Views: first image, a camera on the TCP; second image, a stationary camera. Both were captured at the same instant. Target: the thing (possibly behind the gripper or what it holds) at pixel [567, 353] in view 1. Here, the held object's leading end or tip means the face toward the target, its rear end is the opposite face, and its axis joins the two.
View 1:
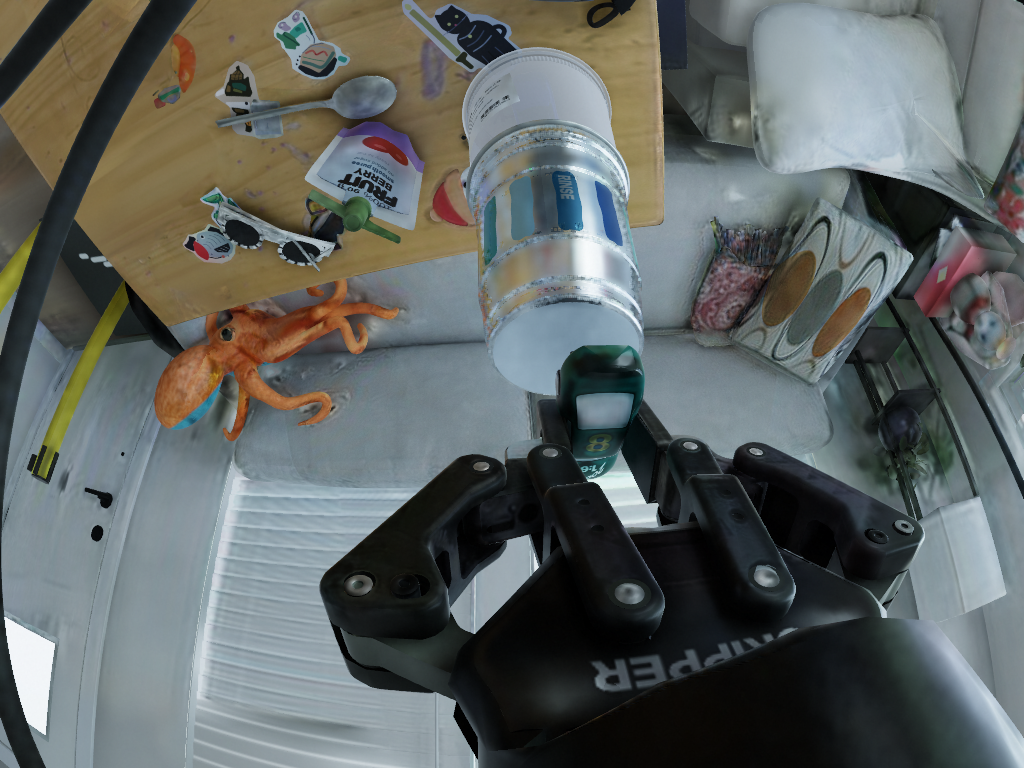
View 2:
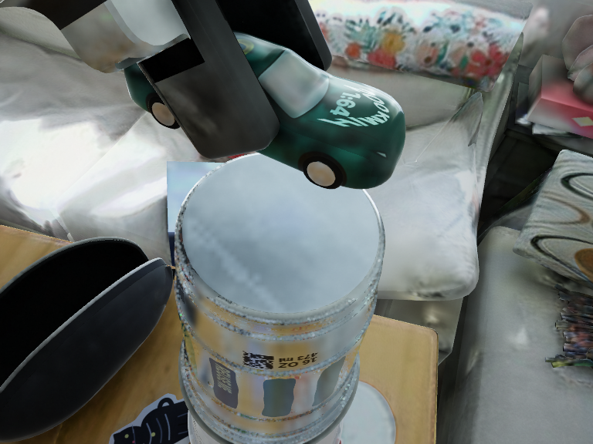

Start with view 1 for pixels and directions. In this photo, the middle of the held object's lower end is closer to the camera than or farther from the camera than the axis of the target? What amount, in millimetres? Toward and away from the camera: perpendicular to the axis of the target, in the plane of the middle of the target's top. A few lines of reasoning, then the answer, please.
View 1: leading end at x=587, y=407, target at x=567, y=353
View 2: leading end at x=262, y=124, target at x=281, y=221
Let g be the gap along the axis, d the offset away from view 1's camera, and s the offset to the right in view 1
s ≈ 5.6 mm
In view 1 it looks 20.2 mm out along the axis: 0.78 g + 0.62 d - 0.01 s = 20.2
In view 2 it looks -7.0 mm across the axis (right is positive): 0.98 d + 0.21 s = -7.0
Solving: g = 32.6 mm, d = -8.3 mm
So: Closer, 8.3 mm
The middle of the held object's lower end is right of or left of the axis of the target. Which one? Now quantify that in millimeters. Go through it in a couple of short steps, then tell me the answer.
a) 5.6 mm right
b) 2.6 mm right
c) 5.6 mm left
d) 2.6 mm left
Leading end at x=587, y=407, target at x=567, y=353
Gap along the axis ≈ 32.4 mm
Pushed straight on, it lands at x=579, y=339
Its miss has a component of 13.6 px right
Scale that way ≈ 2.45 px/mm
Offset = 13.6 / 2.45 = 5.6 mm
So: a
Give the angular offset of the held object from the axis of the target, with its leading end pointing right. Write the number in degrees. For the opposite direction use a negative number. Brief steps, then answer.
Leading end at x=587, y=407
10 mm back along its center line: x=591, y=431
If it were straight, that would be at x=590, y=432
The difference has a component of 0.8 px right
At about 2.84 px/mm, that's 0.8 / 2.84 = 0.3 mm
Its rear end leans asin(0.3 / 10) = 2° that way, so its leading end points left
So: -2
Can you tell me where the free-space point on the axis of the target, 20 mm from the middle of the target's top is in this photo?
x=571, y=393
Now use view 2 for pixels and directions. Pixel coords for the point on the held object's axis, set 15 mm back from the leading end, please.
x=262, y=73
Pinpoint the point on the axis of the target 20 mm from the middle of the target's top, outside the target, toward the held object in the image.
x=285, y=178
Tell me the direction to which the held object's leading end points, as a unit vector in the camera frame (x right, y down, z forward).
[-0.06, 0.62, 0.78]
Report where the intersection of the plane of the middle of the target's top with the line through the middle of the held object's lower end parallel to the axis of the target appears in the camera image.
x=261, y=202
